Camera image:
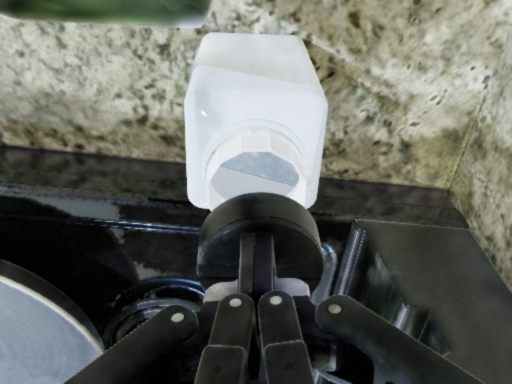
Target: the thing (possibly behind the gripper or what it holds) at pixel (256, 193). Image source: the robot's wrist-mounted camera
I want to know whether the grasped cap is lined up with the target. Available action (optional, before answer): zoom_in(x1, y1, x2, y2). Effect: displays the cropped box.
zoom_in(160, 120, 370, 330)
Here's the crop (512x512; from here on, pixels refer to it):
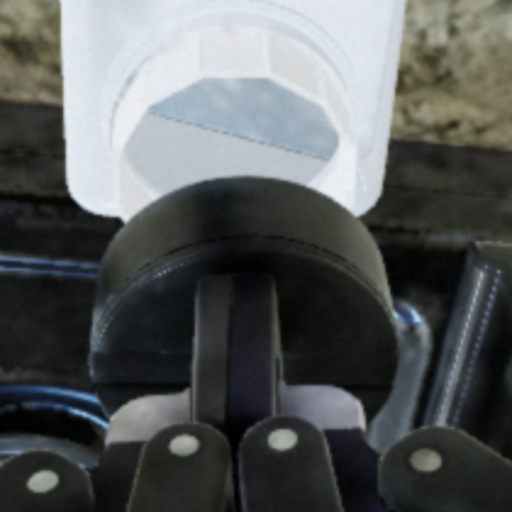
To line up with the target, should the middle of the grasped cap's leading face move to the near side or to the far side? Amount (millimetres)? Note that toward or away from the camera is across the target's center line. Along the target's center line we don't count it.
14 mm to the near side
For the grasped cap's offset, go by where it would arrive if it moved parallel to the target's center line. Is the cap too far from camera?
Yes
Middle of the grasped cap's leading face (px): (241, 291)
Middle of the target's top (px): (234, 180)
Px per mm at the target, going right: 5.1
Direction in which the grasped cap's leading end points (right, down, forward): [-0.04, -0.58, 0.82]
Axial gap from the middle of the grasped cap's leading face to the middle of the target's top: 17 mm
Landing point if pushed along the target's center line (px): (238, 240)
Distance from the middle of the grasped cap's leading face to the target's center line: 14 mm
